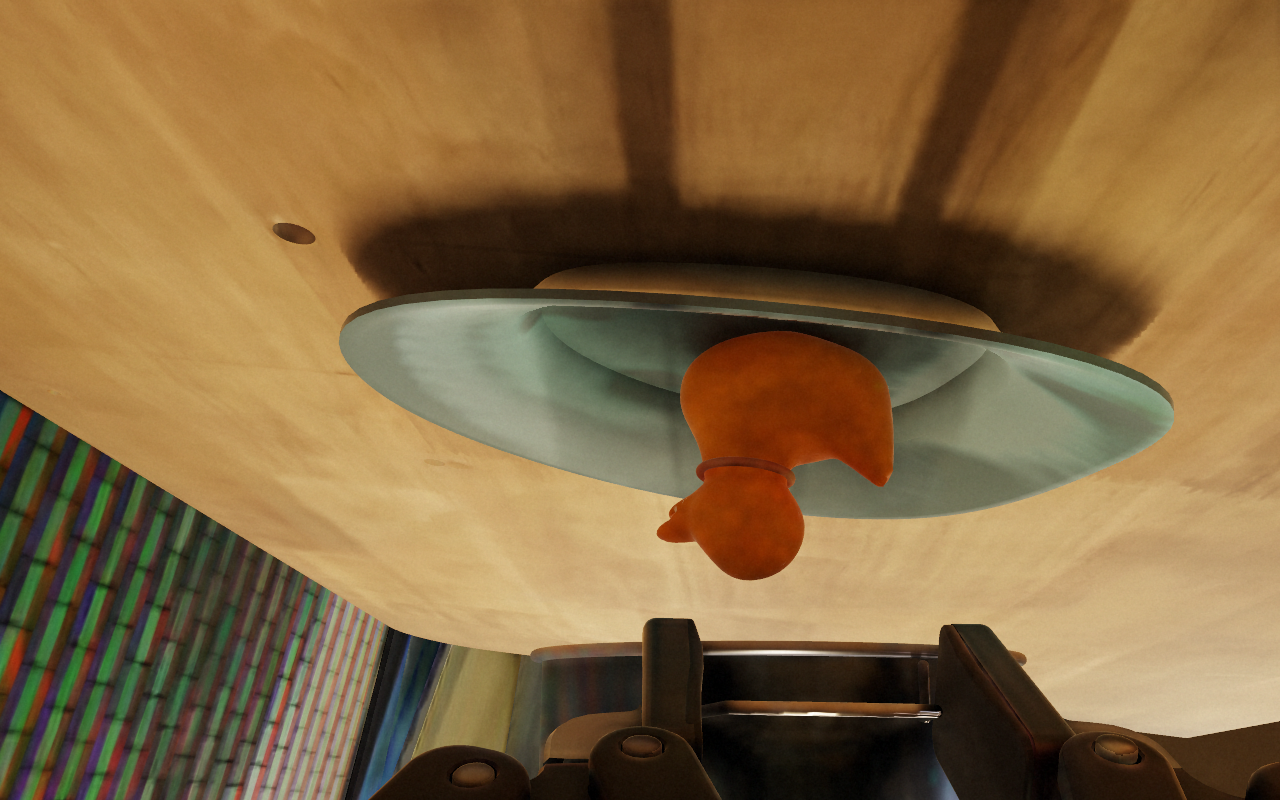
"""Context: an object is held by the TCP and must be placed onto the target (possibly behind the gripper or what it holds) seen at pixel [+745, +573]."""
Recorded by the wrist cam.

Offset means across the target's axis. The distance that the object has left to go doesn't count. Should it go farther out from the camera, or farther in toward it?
Farther out from the camera, 9.7 mm.
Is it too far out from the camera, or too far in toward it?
Too far in toward the camera, 9.7 mm.
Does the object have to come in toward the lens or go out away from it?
out
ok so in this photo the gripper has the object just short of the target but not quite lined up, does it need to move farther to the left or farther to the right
farther to the left
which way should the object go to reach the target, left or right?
left
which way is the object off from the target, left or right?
right
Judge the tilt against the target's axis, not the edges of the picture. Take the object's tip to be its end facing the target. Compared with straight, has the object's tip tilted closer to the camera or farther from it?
Closer to the camera.
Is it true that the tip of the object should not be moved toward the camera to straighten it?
Yes
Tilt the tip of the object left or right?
Right
